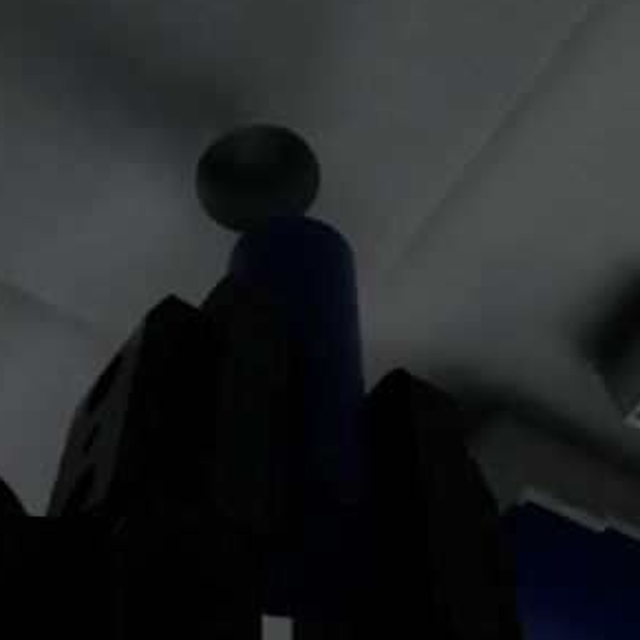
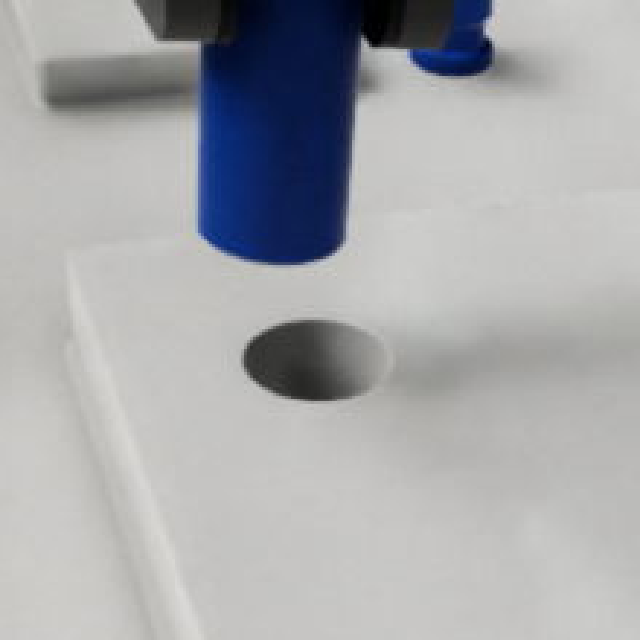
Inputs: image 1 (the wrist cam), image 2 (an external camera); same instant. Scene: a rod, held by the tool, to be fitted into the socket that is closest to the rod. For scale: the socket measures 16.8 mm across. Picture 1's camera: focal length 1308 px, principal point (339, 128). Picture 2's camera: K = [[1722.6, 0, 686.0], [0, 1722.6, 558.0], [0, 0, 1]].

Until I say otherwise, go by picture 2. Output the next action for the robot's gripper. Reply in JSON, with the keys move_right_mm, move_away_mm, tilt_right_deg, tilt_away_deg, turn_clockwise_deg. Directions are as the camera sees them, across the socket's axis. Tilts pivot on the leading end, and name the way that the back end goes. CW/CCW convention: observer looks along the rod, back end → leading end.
{"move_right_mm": 4.8, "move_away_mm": -0.3, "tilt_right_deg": -4, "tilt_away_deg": -4, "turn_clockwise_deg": 0}
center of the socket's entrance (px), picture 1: (257, 180)
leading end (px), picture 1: (291, 268)
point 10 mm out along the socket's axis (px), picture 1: (263, 218)
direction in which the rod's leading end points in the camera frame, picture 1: [-0.03, -0.45, 0.89]
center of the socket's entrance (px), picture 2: (318, 358)
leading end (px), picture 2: (272, 233)
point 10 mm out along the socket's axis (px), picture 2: (317, 285)
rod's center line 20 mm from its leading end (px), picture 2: (280, 58)
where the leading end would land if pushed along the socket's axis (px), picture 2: (275, 357)
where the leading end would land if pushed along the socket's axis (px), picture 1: (280, 203)
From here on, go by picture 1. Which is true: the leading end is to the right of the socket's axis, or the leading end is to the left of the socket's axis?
right
